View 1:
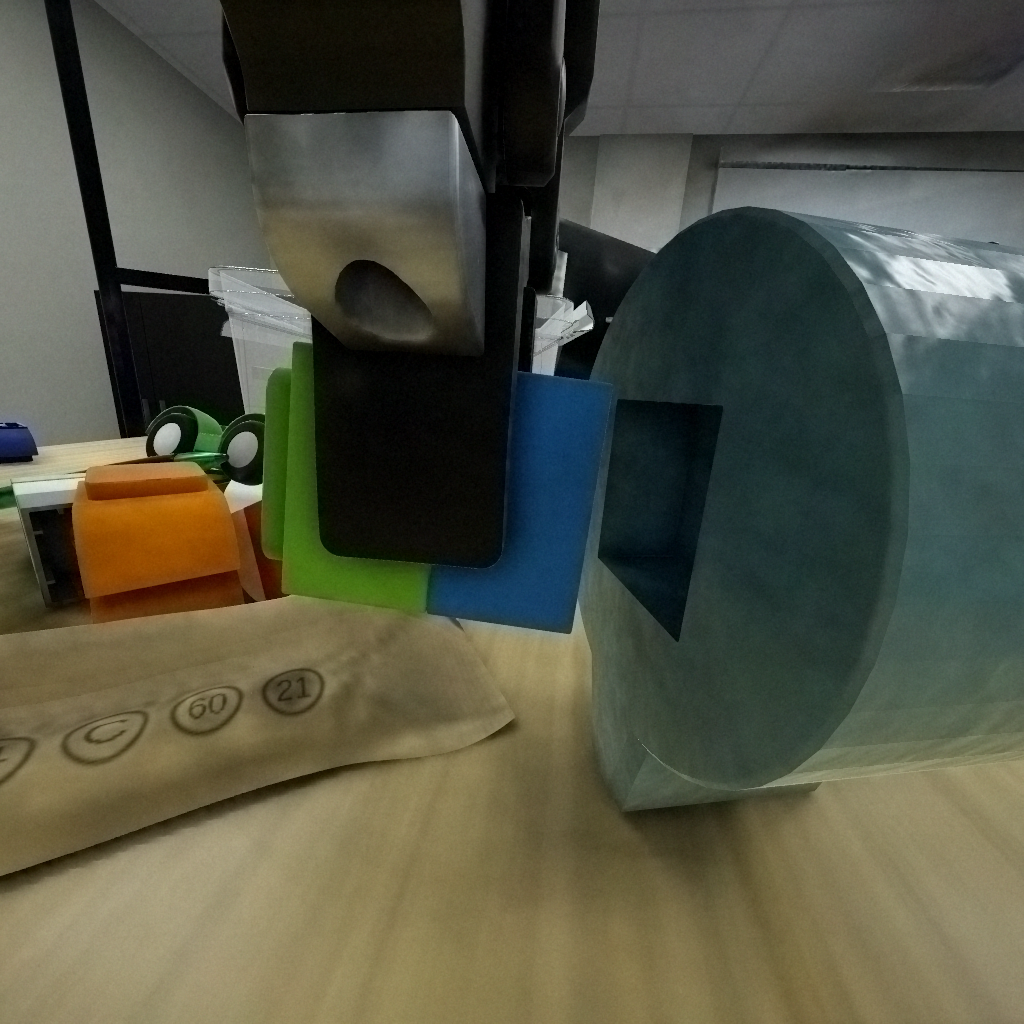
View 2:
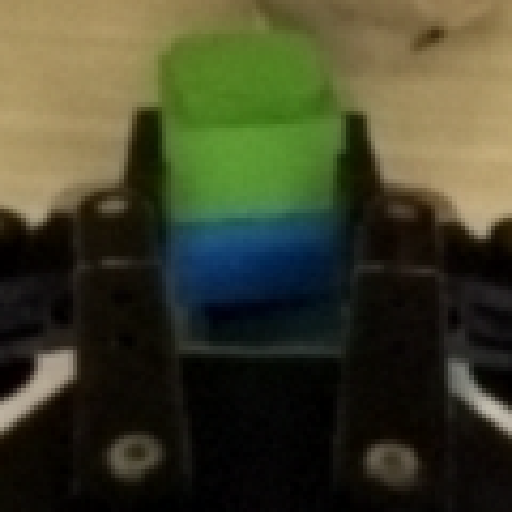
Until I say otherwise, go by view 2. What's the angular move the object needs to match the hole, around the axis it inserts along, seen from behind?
6 degrees clockwise

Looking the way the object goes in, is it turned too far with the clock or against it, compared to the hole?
Against it

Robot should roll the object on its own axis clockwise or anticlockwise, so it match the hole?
clockwise

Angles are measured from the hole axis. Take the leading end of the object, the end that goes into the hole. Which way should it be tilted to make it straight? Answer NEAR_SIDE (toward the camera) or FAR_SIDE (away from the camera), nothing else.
NEAR_SIDE

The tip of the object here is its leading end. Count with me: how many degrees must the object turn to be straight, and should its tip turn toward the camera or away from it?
5 degrees, toward the camera.

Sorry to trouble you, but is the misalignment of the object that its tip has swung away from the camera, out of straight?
Yes

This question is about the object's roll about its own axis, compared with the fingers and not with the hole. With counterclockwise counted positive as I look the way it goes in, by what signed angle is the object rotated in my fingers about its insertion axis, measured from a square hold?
7°

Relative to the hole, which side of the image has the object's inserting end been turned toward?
Left
